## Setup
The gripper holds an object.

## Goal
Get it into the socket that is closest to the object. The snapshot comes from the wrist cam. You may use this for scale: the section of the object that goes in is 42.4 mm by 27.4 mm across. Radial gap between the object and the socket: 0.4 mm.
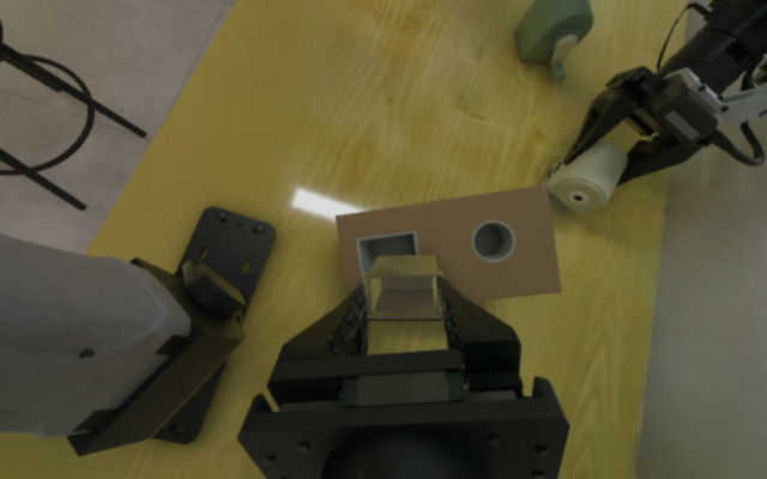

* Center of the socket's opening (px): [388, 254]
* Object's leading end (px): [407, 272]
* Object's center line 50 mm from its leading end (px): [403, 294]
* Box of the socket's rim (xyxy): [359, 233, 418, 275]
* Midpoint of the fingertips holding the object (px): [402, 288]
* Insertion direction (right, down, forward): [0.13, -0.03, 0.99]
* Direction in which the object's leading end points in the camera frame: [0.12, -0.17, 0.98]

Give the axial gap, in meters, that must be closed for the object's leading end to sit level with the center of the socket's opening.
Unclear from nearly end-on: about 0.0000 to 0.0190 m. A side view would help.
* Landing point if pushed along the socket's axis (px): [407, 271]

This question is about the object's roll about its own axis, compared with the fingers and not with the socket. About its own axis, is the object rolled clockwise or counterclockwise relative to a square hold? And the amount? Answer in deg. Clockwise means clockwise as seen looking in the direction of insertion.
Clockwise, 5°

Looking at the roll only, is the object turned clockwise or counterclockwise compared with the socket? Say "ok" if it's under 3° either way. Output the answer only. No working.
Clockwise

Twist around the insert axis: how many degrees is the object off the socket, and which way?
6°, clockwise

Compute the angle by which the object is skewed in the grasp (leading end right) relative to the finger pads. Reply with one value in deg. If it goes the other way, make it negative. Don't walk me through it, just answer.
1

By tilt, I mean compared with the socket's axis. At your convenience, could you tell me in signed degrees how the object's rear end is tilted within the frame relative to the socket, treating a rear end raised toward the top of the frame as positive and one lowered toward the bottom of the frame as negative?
-8°

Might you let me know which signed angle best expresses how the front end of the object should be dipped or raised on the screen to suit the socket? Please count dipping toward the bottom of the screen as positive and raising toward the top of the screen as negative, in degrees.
+8°

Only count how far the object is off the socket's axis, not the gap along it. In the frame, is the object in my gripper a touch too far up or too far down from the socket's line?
down

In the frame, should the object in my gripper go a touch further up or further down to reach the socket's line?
up
